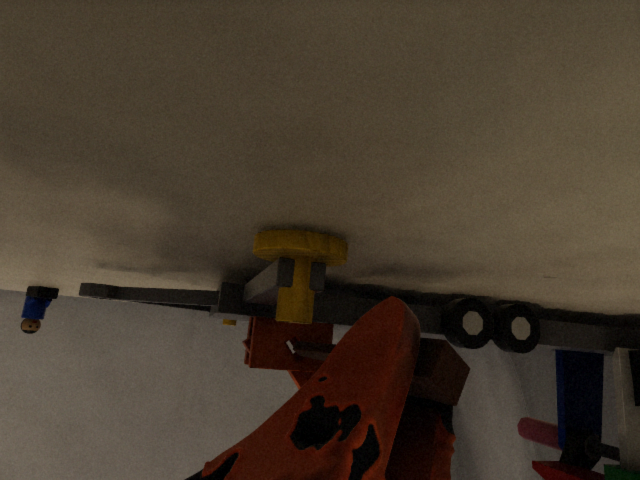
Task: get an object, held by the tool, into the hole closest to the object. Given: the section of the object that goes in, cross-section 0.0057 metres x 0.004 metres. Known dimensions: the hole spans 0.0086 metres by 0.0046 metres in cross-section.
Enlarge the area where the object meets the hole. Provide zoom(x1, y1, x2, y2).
zoom(250, 310, 350, 410)
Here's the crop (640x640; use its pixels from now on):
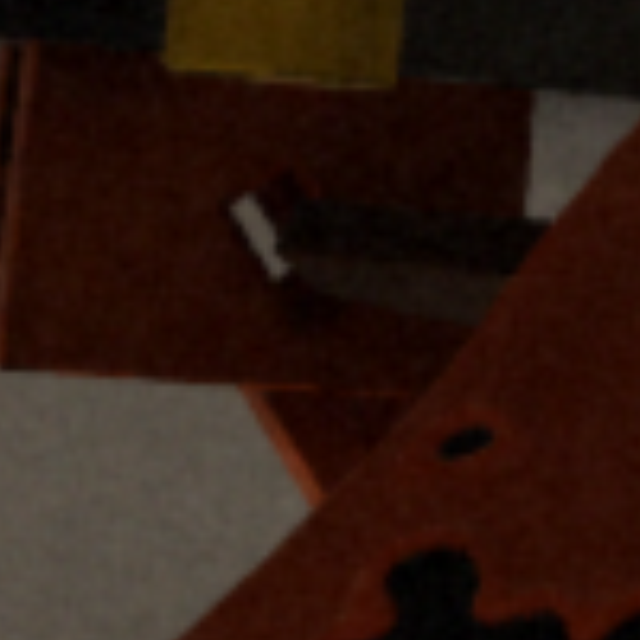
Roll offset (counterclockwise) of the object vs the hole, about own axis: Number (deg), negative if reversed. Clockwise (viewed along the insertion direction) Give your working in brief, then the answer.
Across its leading end, its midline runs from (292, 272) to (325, 218)
Matched to the hole, that would run from (286, 263) to (332, 226)
So it's rolled about 20° counterclockwise
So: 20
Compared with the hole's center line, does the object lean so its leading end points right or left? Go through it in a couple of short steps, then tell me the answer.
Leading end at (309, 244)
10 mm back along its center line: (405, 260)
If it were straight, that would be at (346, 249)
The difference has a component of 61.9 px right
At about 16.34 px/mm, that's 61.9 / 16.34 = 3.8 mm
Its back end leans asin(3.8 / 10) = 22° that way, so its leading end points left
So: left
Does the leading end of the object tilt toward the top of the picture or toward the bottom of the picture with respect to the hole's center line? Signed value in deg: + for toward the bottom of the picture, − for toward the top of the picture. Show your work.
Leading end at (309, 244)
10 mm back along its center line: (405, 260)
If it were straight, that would be at (346, 249)
The difference has a component of 11.6 px toward the bottom of the picture
At about 17.37 px/mm, that's 11.6 / 17.37 = 0.7 mm
Its back end leans asin(0.7 / 10) = 4° that way, so its leading end points toward the top of the picture
So: -4
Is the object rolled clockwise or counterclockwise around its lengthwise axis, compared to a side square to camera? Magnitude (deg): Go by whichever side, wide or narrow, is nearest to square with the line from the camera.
clockwise, 27°
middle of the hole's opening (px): (298, 246)
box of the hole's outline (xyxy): [229, 165, 366, 329]
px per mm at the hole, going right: 15.5
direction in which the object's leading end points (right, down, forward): [-0.61, 0.10, 0.78]
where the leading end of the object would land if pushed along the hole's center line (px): (301, 243)
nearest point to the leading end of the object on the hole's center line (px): (306, 247)
